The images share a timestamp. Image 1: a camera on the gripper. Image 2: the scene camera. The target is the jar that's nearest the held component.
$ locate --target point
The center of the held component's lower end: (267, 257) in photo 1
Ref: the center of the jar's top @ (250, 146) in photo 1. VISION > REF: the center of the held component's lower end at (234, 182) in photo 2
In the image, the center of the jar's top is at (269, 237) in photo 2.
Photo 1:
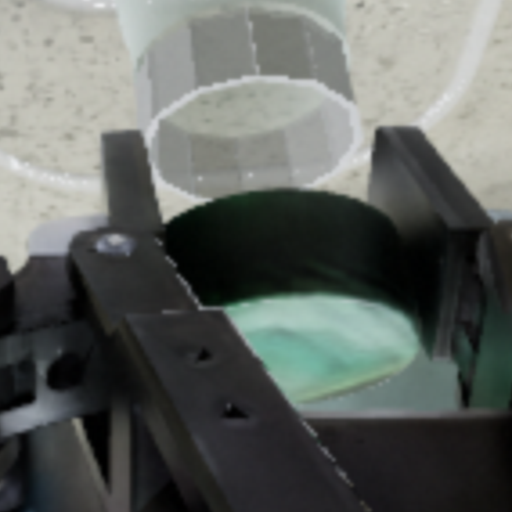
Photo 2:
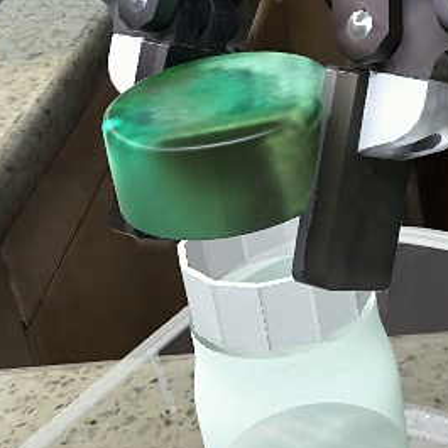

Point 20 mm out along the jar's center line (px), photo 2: (252, 143)
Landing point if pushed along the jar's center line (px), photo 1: (255, 174)
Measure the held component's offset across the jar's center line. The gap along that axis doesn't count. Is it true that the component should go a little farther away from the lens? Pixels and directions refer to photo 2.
Yes
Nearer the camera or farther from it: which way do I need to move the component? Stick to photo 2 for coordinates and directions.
Farther from it.
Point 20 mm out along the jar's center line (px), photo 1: (266, 252)
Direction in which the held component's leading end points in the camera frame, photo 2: [0.13, 0.90, 0.42]
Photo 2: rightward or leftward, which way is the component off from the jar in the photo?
leftward
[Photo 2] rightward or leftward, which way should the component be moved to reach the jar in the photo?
rightward
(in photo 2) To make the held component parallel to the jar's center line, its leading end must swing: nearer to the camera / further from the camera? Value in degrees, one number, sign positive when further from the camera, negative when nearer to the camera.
0
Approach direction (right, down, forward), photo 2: [0.13, 0.90, 0.42]
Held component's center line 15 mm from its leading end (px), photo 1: (280, 344)
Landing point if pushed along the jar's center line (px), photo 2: (249, 259)
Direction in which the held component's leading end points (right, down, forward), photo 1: [0.01, -0.80, 0.60]
